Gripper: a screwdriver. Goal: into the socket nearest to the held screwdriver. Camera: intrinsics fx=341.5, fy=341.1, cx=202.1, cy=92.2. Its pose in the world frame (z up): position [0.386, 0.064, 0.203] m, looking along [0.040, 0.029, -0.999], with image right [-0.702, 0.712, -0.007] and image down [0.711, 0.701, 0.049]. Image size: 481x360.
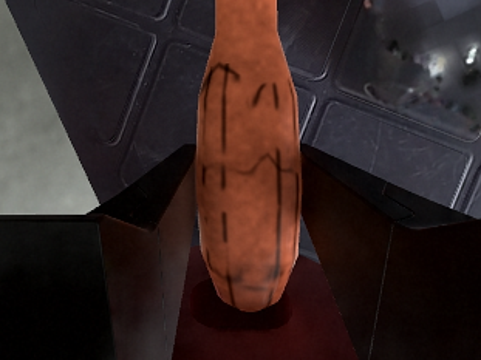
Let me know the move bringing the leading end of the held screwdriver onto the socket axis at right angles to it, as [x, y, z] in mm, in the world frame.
[1.9, -1.9, -0.9]
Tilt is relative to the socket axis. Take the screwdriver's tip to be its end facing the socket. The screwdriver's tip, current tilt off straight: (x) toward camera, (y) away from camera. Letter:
y
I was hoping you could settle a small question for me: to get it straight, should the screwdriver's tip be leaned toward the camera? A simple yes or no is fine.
Yes
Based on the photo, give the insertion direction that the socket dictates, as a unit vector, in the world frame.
[0.70, 0.71, 0.00]
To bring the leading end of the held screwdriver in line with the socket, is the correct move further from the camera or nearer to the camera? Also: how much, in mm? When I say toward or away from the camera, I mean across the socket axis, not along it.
Further, 0.6 mm
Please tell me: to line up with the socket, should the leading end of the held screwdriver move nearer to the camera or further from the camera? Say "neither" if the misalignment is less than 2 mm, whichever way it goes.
neither
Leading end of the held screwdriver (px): (248, 299)
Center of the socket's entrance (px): (239, 300)
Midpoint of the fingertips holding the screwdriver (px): (237, 159)
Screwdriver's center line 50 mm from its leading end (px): (247, 144)
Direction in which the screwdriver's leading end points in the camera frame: [0.02, 0.99, 0.11]
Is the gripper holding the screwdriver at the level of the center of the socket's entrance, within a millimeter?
Yes
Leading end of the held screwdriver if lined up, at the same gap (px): (239, 297)
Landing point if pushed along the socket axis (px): (248, 302)
